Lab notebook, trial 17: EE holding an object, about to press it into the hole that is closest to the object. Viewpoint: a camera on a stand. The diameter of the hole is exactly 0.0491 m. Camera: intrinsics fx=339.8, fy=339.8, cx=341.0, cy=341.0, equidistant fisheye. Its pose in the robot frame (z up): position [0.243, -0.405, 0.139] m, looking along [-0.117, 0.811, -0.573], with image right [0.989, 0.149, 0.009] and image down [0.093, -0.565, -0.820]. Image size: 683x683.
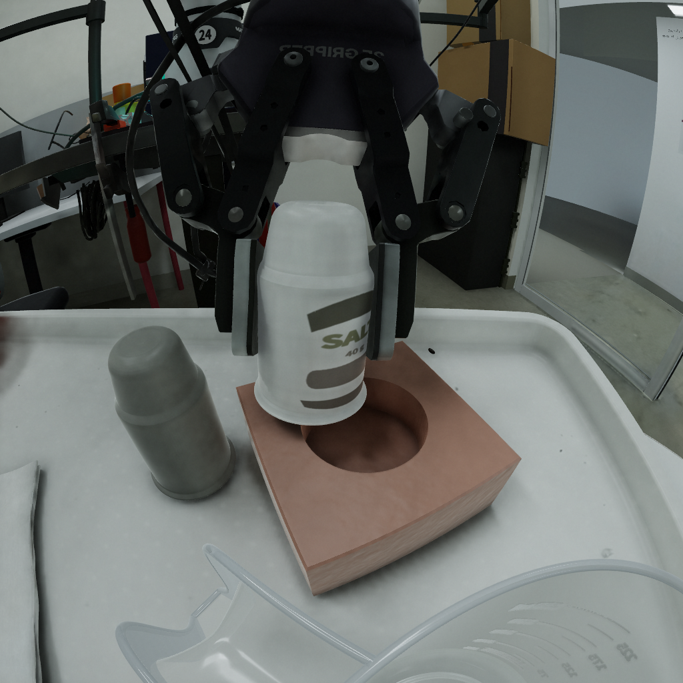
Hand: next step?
Tilt the object's upper end 4° left and 7° to the near side, pivoting on its bottom. Move the object 21.3 mm right and 11.5 mm to the near side. Then push it straight in.
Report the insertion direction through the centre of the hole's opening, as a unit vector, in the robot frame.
[0.00, 0.00, -1.00]
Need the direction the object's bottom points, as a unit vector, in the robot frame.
[-0.05, -0.13, -0.99]
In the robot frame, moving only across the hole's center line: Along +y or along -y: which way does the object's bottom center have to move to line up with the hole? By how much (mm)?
-y, 8.0 mm
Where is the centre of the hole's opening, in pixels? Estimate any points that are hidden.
x=364, y=419
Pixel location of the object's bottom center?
x=310, y=391
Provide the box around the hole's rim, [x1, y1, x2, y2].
[301, 377, 427, 472]
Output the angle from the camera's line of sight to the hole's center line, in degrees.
42°
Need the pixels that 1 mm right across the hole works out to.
2.6
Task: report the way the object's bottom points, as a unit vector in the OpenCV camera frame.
[-0.08, 0.88, 0.46]
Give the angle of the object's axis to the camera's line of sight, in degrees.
54°
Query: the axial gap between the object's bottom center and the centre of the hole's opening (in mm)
3.8 mm
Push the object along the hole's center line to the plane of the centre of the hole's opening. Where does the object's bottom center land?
x=310, y=398
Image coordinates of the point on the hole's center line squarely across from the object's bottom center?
x=365, y=412
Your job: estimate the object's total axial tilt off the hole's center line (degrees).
8°
